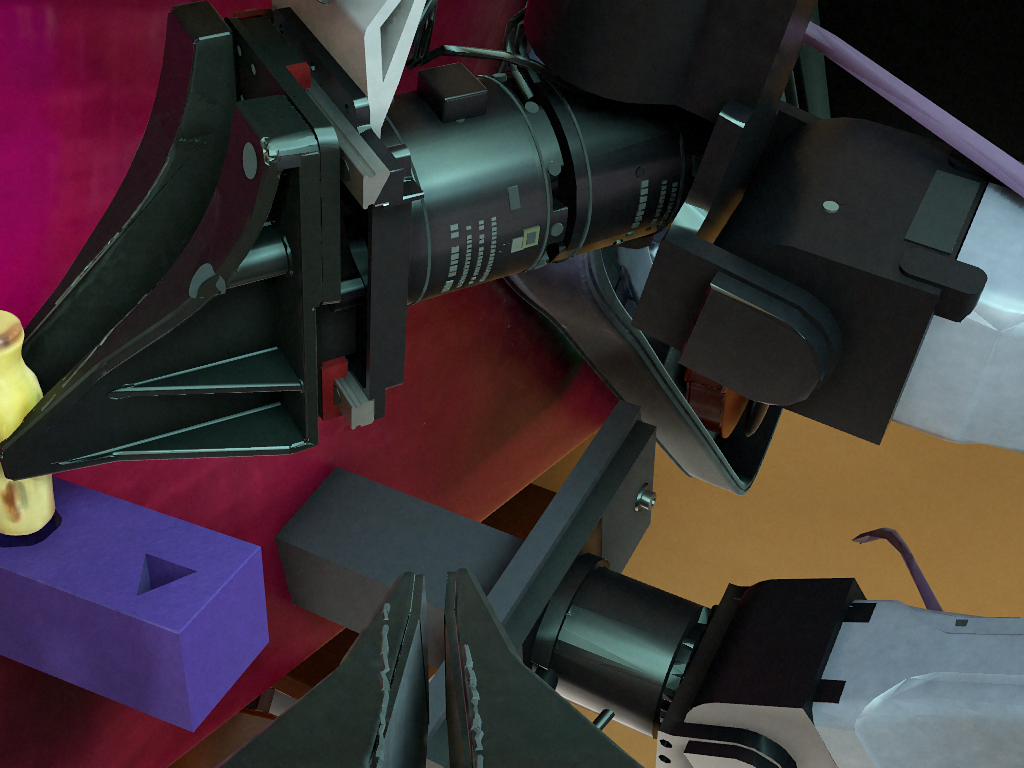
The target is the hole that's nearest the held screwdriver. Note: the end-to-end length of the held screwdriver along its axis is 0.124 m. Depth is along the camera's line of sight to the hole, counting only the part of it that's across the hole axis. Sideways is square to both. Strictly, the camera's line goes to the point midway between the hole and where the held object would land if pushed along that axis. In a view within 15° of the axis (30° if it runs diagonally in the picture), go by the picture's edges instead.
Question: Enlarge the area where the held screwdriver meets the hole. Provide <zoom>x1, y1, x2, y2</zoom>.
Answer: <zoom>0, 360, 300, 660</zoom>
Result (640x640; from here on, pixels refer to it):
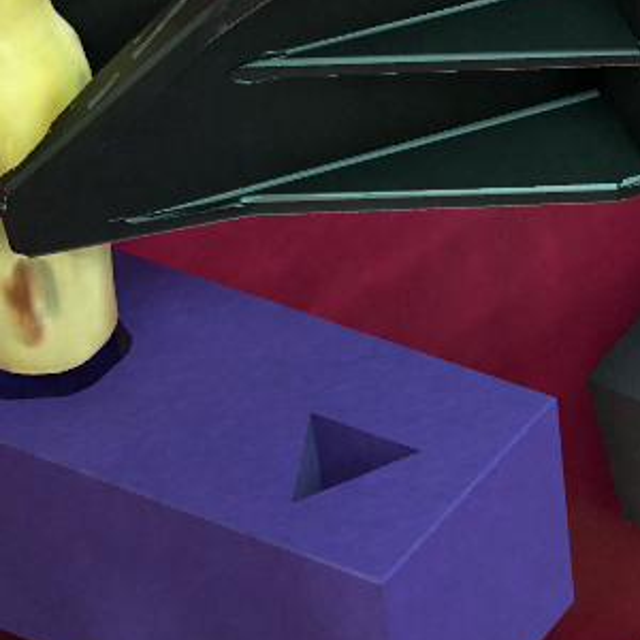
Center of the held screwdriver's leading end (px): [47, 332]
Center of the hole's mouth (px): [49, 350]
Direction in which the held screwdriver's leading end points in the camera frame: [-0.14, 0.77, 0.63]
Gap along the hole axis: 7 mm
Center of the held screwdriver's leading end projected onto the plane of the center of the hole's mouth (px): [56, 371]

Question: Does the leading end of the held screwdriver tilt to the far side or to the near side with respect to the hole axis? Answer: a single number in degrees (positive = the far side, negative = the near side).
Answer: 8

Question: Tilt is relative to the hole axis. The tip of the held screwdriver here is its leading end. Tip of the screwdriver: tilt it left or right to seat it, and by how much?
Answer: Right by 2°

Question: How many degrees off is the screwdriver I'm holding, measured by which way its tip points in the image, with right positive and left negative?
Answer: -2°

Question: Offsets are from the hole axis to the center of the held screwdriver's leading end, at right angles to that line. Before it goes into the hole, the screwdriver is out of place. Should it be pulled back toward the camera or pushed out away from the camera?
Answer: Pushed out

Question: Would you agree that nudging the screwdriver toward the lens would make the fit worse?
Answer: Yes
